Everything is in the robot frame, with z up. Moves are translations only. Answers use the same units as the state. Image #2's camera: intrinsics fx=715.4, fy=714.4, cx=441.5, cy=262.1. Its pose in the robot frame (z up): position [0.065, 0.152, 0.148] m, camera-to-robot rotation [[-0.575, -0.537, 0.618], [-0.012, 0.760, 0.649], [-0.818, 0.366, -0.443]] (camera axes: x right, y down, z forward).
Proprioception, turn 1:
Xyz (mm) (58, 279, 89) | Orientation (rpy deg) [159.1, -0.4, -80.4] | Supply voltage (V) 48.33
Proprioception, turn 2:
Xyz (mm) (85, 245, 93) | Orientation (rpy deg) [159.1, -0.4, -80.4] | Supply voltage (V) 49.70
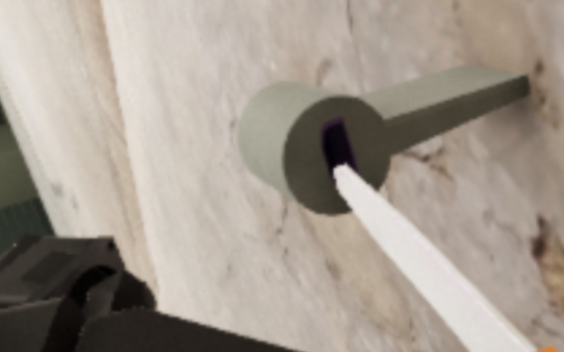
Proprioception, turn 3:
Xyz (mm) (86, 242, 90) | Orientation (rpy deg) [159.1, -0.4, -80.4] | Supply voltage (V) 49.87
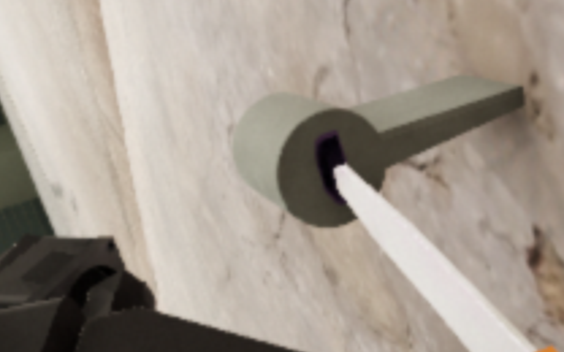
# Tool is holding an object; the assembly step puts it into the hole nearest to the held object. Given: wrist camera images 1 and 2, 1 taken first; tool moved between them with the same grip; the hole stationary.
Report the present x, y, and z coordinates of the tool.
(86, 242, 90)
